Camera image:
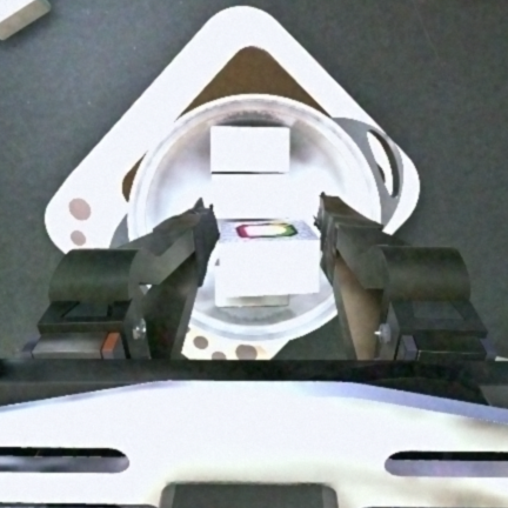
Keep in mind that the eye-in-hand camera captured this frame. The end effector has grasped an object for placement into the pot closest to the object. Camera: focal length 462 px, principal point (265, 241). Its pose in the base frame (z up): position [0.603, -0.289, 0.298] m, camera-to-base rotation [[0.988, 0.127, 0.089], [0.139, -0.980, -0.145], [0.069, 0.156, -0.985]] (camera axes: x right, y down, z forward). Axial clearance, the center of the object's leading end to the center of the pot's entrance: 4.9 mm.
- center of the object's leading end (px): (263, 244)
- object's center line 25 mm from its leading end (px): (269, 260)
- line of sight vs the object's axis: 15°
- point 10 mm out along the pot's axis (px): (257, 227)
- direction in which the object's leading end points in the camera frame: [-0.09, -0.24, 0.97]
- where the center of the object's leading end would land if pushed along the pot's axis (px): (262, 242)
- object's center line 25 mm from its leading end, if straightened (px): (267, 254)
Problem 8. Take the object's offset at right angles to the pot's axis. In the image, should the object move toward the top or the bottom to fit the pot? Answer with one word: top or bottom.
top
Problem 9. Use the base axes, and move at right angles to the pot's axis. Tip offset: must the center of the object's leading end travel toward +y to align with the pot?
yes
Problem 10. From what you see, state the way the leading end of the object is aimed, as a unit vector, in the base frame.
[-0.03, 0.09, -1.00]
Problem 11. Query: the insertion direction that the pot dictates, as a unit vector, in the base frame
[0.00, 0.00, -1.00]
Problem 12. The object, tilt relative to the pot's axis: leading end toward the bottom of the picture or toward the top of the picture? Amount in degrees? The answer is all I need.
5° up
